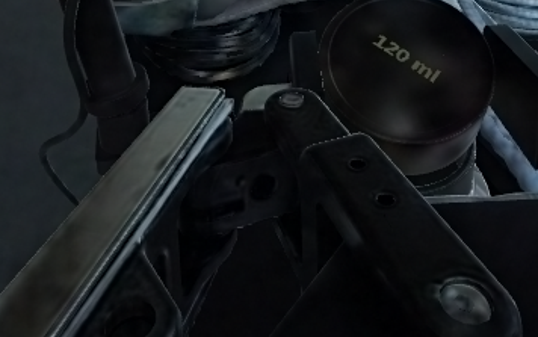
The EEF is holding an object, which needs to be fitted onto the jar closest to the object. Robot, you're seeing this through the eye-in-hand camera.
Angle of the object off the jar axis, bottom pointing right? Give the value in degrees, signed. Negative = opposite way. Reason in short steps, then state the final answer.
Bottom at (398,91)
10 mm back along its center line: (403,71)
If it were straight, that would be at (400,61)
The difference has a component of 3.2 px right
At about 3.62 px/mm, that's 3.2 / 3.62 = 0.9 mm
Its top leans asin(0.9 / 10) = 5° that way, so its bottom points left
Answer: -5
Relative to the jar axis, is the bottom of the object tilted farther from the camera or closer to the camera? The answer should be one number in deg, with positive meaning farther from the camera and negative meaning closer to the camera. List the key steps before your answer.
If it were straight, the object would be seen about 55° from end-on
It's seen about 33° from end-on
Its top leans 55 - 33 = 22° closer to the camera, so its bottom points farther from the camera
Answer: 22
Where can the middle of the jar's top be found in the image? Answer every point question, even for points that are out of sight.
(397,130)
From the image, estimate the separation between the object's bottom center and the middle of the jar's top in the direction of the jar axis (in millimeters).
13.9 mm
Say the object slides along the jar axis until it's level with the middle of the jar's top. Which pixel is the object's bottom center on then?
(396,131)
